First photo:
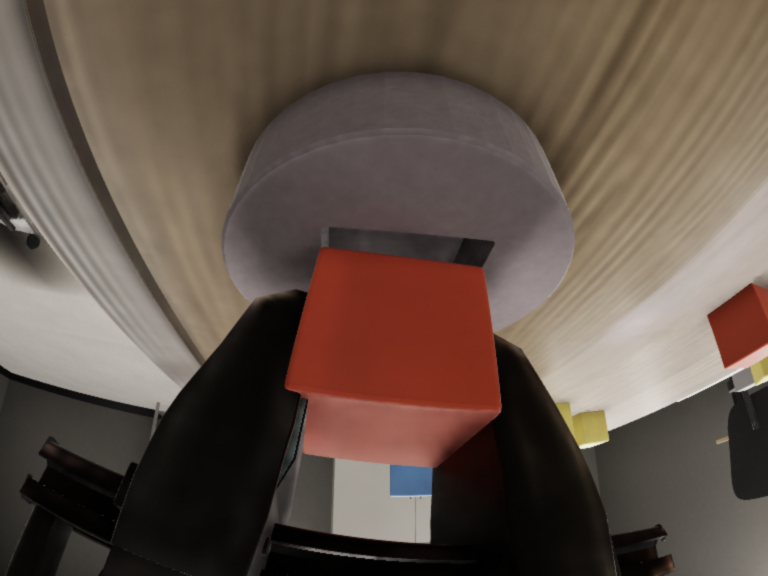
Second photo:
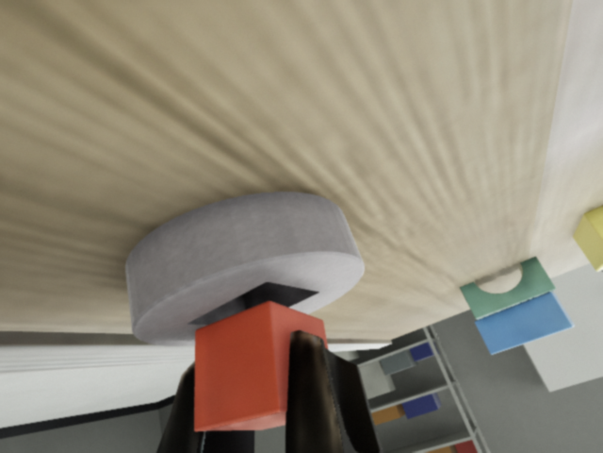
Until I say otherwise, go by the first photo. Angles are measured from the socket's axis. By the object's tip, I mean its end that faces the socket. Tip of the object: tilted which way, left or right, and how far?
3° to the right
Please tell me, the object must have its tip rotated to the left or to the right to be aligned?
To the left.
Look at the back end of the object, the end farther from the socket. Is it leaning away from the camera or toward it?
Toward it
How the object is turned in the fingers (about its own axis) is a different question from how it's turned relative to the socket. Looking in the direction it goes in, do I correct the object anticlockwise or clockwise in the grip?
clockwise
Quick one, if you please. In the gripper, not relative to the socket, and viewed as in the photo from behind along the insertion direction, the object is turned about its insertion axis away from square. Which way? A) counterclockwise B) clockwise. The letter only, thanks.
A
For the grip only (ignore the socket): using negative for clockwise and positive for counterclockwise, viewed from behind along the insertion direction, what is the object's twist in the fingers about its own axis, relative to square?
6°
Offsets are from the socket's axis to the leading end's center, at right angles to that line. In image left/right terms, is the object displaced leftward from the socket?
Yes
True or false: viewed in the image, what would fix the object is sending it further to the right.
True
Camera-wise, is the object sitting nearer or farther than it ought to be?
farther
